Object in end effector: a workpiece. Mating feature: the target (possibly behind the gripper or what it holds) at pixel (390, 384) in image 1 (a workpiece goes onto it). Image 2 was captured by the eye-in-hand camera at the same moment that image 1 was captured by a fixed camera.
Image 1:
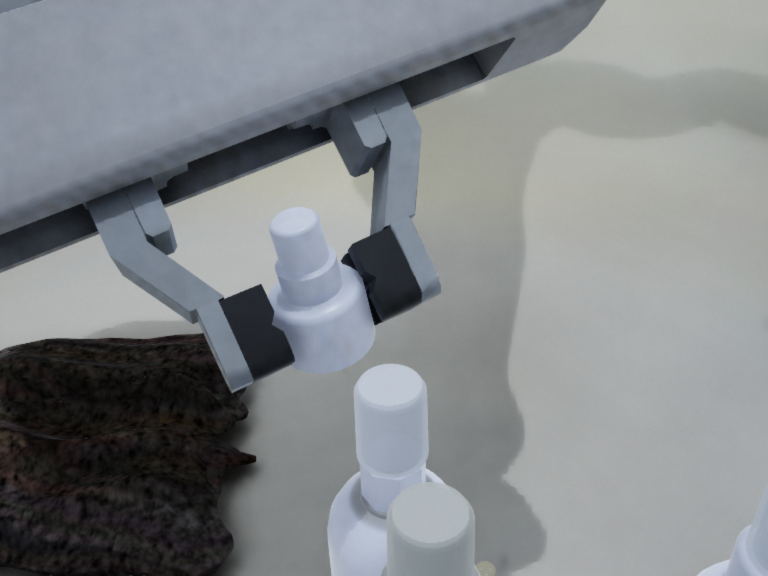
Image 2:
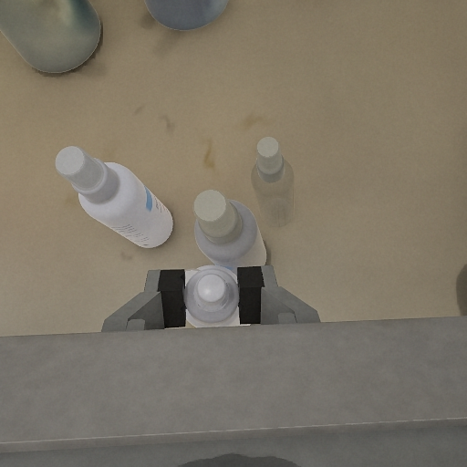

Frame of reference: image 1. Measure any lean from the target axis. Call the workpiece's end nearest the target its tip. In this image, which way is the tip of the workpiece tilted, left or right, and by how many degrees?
Right, 8 degrees

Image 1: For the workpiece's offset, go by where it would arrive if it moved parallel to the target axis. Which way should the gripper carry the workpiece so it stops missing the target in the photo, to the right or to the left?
It should carry it to the right.

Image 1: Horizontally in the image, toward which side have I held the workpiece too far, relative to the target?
The left.

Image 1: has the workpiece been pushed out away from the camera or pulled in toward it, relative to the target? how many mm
pushed out away from the camera, 2.7 mm

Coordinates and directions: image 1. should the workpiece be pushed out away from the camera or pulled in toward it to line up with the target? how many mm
pulled in toward the camera, 2.7 mm

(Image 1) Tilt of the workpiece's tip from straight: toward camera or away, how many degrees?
Away, 5°
